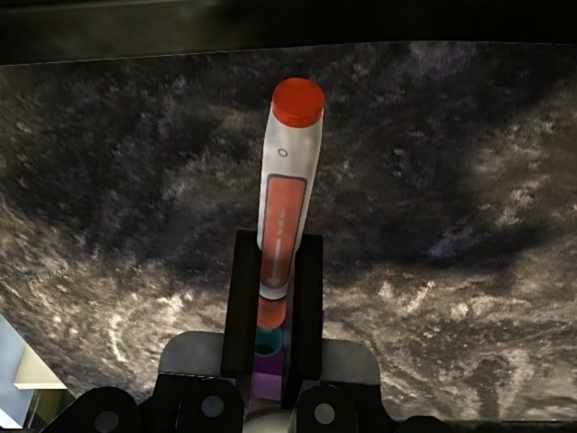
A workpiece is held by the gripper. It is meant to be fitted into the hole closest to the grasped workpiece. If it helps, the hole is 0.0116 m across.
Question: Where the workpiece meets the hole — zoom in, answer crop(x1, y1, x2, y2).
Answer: crop(160, 250, 320, 410)
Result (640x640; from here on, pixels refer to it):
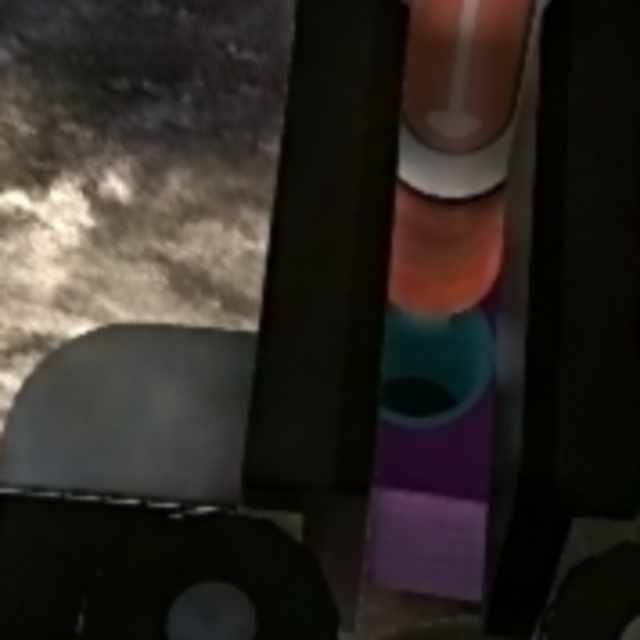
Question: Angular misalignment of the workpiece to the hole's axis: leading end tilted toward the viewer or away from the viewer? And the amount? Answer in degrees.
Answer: Toward, 1°
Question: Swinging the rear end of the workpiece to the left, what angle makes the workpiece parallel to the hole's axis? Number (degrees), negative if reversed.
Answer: 0
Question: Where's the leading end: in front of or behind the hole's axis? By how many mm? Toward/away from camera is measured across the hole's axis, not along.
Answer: In front, 2.0 mm
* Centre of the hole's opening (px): (419, 351)
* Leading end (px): (434, 253)
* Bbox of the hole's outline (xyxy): [353, 288, 485, 417]
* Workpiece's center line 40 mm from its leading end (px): (466, 22)
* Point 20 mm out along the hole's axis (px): (428, 276)
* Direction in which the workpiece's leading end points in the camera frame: [-0.08, 0.49, 0.87]
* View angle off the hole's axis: 17°
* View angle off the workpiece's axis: 20°
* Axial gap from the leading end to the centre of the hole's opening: 31.1 mm
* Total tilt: 1°
